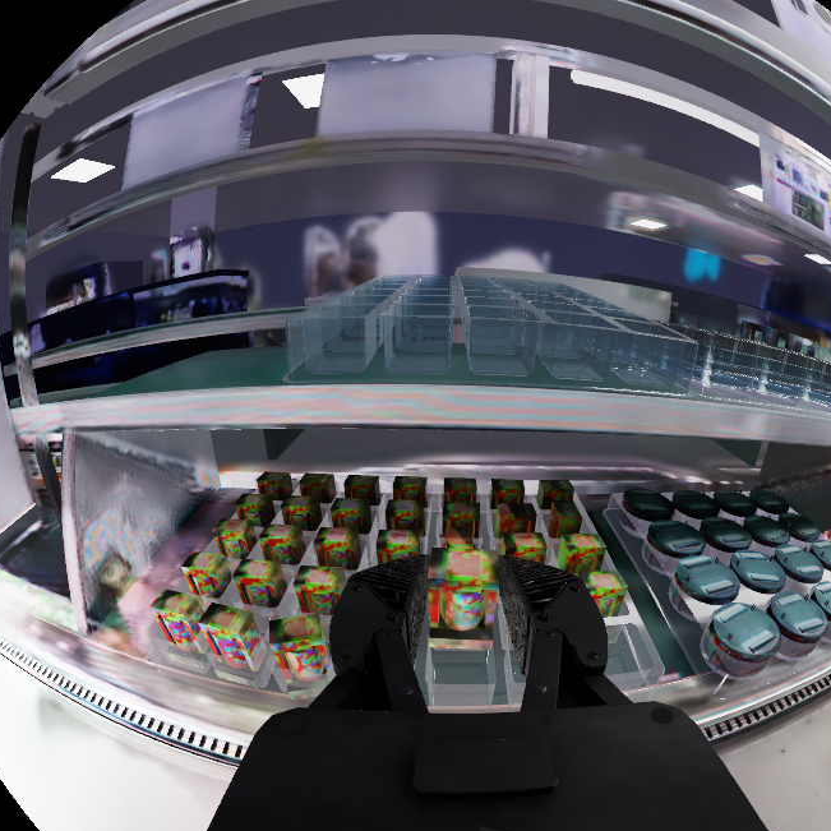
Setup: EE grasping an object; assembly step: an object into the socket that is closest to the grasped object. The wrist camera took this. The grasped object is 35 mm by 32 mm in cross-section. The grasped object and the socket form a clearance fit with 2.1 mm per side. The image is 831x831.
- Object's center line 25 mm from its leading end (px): (462, 599)
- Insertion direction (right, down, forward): [-0.05, 0.92, 0.40]
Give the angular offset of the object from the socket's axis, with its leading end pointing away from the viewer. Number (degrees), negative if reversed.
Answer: +8
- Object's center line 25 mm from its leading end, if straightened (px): (462, 594)
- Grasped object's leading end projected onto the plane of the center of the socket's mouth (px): (460, 653)
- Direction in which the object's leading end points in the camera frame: [-0.05, 0.85, 0.52]
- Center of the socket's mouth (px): (461, 656)
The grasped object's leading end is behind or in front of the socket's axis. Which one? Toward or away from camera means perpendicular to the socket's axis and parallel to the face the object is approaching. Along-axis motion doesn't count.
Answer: Behind
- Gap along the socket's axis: 24.8 mm
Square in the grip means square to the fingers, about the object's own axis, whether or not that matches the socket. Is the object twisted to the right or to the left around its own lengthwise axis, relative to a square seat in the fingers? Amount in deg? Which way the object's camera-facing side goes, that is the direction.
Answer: 2° left
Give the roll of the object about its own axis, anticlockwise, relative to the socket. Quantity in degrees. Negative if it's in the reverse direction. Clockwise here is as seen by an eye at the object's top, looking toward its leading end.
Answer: -2
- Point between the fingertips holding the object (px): (463, 563)
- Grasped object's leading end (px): (461, 626)
